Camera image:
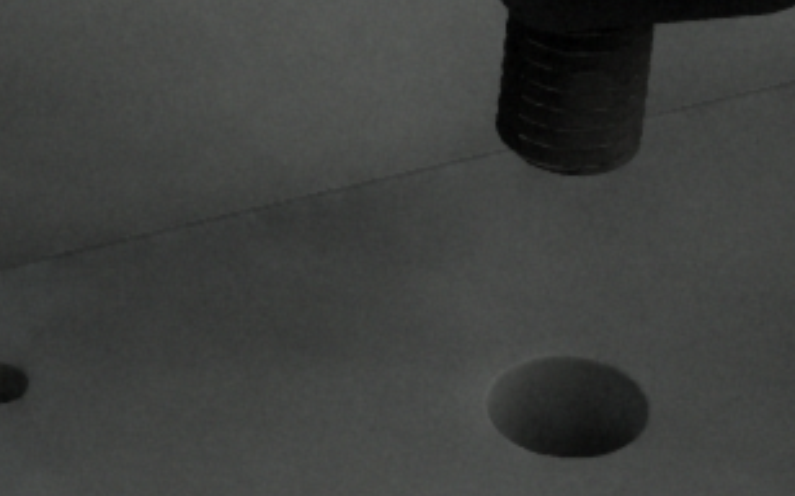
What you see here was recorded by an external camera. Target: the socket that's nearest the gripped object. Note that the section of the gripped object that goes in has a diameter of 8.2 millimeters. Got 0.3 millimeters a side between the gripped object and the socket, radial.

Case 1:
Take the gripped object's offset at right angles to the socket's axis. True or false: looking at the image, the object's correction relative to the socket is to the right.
True

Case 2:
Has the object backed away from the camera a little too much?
Yes
